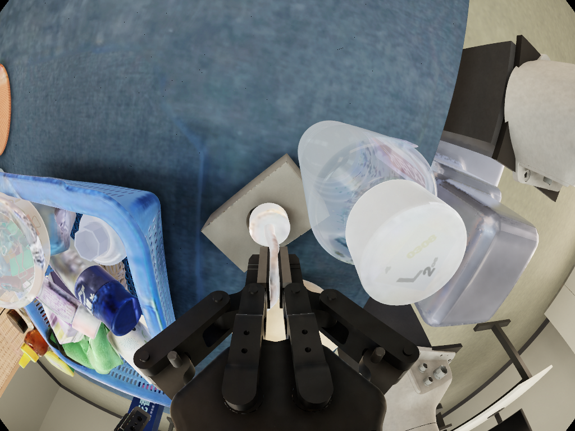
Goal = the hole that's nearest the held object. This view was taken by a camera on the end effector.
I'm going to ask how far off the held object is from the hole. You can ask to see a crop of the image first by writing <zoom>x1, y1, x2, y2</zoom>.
<zoom>190, 150, 310, 270</zoom>
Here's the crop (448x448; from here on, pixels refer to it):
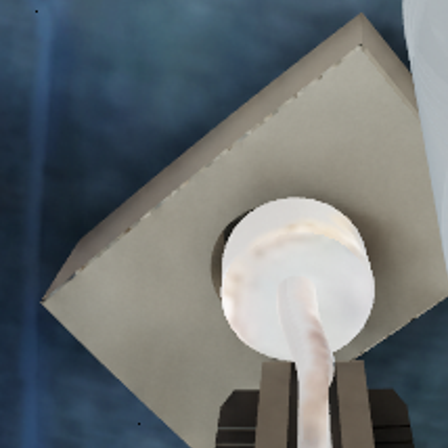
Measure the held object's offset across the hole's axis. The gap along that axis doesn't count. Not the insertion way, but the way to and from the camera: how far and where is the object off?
4.2 mm too close to the camera
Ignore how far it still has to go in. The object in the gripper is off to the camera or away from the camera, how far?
To the camera, 4.2 mm.
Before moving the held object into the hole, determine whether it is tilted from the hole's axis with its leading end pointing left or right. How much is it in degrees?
6.3° left
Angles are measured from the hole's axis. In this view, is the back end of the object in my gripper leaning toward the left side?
No
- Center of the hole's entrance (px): (283, 271)
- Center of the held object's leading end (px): (294, 261)
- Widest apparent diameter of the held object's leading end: 141 px
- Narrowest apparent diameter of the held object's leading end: 126 px
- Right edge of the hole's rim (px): (355, 283)
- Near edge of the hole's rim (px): (293, 204)
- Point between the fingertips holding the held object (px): (313, 425)
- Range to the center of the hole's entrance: 20.0 cm
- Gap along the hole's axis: 2.4 mm
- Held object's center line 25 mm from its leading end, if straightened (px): (285, 318)
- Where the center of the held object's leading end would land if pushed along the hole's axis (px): (295, 256)
